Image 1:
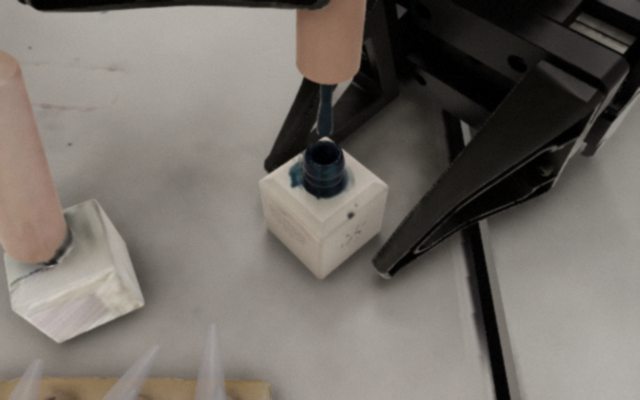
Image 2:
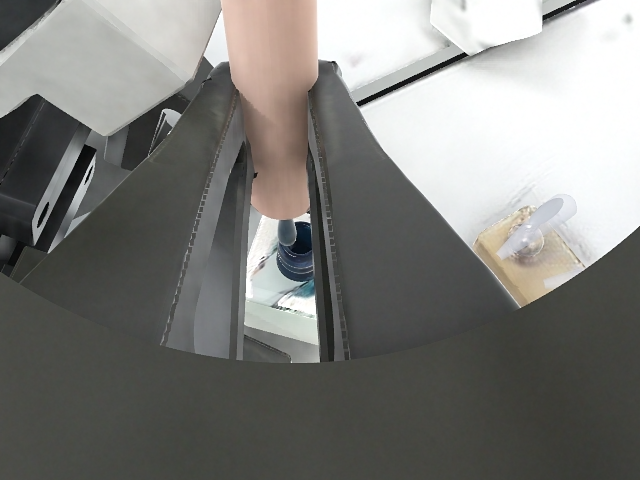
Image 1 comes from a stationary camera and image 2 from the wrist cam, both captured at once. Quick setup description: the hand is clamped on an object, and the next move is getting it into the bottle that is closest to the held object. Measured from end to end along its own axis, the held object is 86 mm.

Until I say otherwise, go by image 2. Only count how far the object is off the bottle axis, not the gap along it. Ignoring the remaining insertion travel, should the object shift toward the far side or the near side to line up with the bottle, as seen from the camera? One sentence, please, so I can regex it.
It should shift toward the far side.
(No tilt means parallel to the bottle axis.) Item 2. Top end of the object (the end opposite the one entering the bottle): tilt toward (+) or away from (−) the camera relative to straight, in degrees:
-2°
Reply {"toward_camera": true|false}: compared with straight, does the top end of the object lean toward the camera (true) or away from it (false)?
{"toward_camera": false}
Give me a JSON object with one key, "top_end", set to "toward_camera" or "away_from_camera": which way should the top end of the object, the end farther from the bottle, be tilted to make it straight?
{"top_end": "toward_camera"}
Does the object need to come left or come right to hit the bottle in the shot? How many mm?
Right, 3 mm
